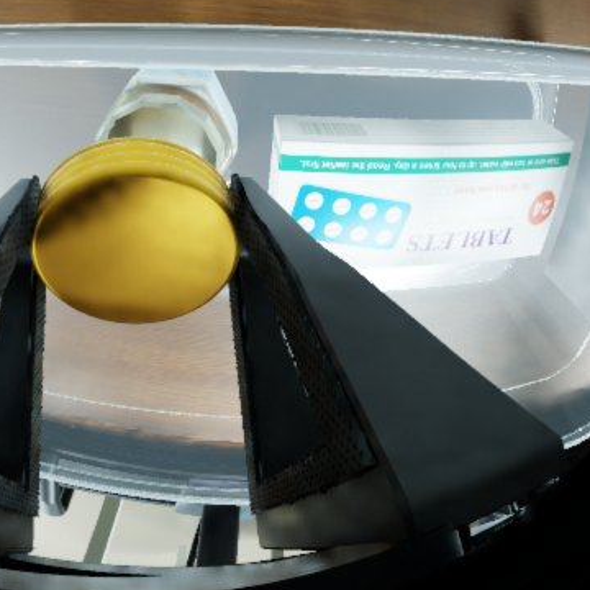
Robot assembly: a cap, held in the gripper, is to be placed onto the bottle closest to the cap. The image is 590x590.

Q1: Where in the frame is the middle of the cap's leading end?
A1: (135, 223)
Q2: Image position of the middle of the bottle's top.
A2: (157, 163)
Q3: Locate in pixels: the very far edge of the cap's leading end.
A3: (108, 287)
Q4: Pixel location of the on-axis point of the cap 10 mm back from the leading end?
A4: (135, 255)
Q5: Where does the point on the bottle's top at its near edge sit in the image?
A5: (179, 105)
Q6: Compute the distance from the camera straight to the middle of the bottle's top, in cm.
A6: 12.5 cm
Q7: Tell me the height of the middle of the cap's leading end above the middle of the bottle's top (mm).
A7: 32.8
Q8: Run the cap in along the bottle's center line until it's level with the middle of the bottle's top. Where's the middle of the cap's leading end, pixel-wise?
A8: (159, 162)
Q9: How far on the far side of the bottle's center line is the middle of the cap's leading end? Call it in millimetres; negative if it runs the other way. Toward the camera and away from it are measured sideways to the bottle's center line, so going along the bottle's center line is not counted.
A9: -0.3
